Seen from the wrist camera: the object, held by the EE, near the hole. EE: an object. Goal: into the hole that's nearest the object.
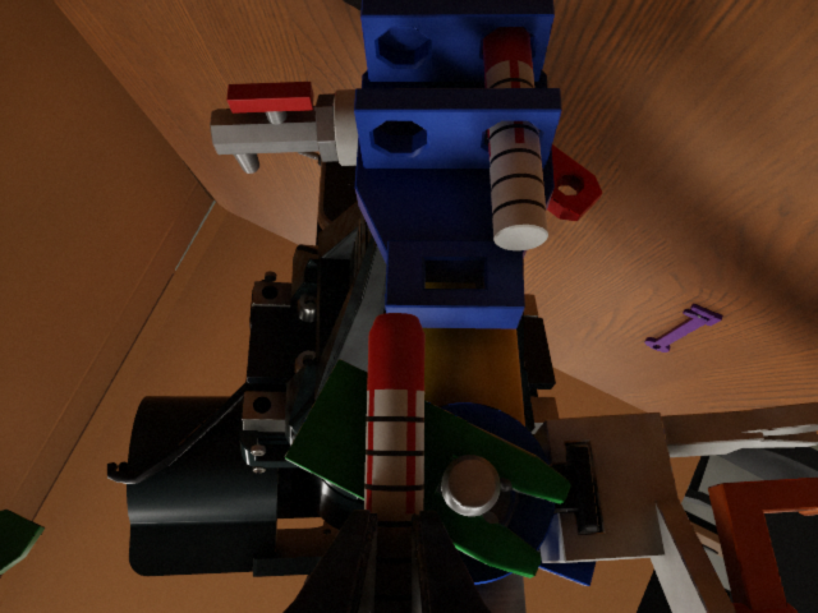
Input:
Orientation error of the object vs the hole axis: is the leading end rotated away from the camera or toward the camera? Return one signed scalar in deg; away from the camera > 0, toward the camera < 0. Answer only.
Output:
-10.4
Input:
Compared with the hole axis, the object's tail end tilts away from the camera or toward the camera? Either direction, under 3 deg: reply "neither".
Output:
Away
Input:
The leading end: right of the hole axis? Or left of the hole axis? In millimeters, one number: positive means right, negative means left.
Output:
0
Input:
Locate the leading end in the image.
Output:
(397, 316)
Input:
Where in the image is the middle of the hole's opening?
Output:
(400, 139)
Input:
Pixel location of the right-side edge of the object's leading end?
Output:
(421, 316)
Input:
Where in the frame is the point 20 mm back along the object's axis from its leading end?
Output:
(394, 443)
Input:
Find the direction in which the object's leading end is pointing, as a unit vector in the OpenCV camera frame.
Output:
[0.01, -0.98, 0.19]
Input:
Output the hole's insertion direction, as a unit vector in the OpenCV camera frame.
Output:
[0.01, -0.93, 0.37]
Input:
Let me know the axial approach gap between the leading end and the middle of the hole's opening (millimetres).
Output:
34
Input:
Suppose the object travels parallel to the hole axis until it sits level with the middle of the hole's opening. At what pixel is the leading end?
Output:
(400, 139)
